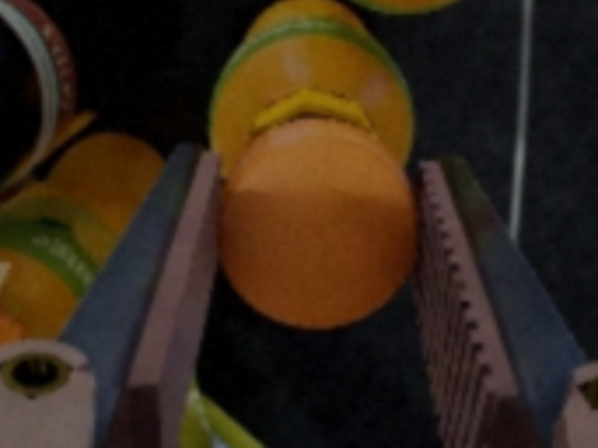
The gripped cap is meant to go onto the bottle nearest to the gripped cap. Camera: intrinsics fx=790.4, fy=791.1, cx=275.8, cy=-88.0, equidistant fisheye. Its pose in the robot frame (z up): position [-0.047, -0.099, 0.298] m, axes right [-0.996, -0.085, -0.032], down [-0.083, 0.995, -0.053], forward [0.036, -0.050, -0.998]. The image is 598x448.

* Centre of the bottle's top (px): (314, 175)
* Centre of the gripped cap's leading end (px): (316, 212)
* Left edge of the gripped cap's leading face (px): (220, 216)
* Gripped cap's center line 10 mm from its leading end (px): (317, 226)
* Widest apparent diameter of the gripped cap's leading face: 192 px
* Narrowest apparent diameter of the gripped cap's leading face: 182 px
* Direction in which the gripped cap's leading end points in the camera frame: [0.03, 0.16, 0.99]
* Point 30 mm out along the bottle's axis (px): (317, 232)
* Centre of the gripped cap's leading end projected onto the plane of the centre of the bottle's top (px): (315, 196)
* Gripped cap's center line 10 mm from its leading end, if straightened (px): (317, 232)

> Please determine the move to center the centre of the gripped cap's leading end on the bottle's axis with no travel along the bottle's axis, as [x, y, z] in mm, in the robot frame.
[0.5, -4.0, 0.0]

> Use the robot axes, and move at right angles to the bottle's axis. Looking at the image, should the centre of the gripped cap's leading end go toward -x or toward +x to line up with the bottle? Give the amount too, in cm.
0.05 cm +x

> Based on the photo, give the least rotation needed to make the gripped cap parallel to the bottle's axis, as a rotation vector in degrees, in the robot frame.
[-6, -1, 0]

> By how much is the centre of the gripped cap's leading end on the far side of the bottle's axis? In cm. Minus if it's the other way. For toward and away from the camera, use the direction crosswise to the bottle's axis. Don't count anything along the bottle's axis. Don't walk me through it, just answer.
0.41

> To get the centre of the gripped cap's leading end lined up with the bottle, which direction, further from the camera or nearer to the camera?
Nearer

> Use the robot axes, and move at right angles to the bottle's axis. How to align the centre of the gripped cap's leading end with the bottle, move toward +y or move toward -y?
-y
